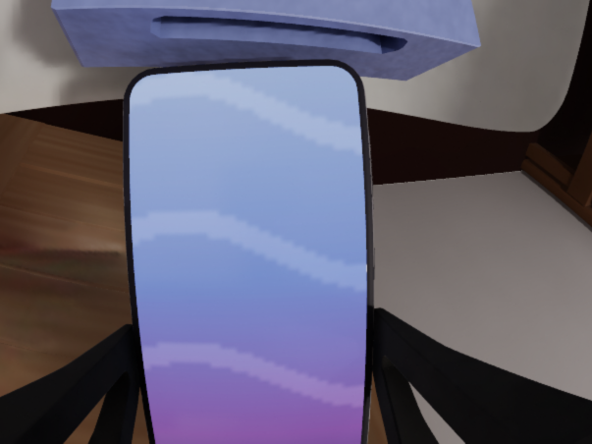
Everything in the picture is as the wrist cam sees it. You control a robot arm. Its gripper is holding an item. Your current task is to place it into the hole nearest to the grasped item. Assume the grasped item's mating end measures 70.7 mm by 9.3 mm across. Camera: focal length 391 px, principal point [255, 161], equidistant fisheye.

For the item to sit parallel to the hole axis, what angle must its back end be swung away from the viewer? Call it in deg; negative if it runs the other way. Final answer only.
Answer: 0
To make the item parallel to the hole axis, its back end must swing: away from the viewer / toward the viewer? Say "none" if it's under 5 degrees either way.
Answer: none
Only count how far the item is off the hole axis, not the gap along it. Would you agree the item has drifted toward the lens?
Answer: No
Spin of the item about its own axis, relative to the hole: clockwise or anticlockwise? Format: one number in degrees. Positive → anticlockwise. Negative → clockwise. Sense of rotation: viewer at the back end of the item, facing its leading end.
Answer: 15
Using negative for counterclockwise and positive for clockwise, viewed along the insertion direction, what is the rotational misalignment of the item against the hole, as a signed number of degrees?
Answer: -15°
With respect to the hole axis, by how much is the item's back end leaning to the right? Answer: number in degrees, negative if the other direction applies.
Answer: 0
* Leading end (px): [242, 63]
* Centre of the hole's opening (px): [289, 34]
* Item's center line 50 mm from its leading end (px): [248, 239]
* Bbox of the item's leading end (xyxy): [140, 56, 343, 72]
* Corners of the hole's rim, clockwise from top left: [150, 15], [413, 40], [389, 54], [150, 37]
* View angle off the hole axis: 67 degrees
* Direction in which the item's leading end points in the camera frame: [-0.04, -1.00, 0.08]
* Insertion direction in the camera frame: [-0.03, -1.00, 0.09]
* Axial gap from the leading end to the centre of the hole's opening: 5.5 mm
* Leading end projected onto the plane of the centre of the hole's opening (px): [242, 45]
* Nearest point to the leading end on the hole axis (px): [290, 52]
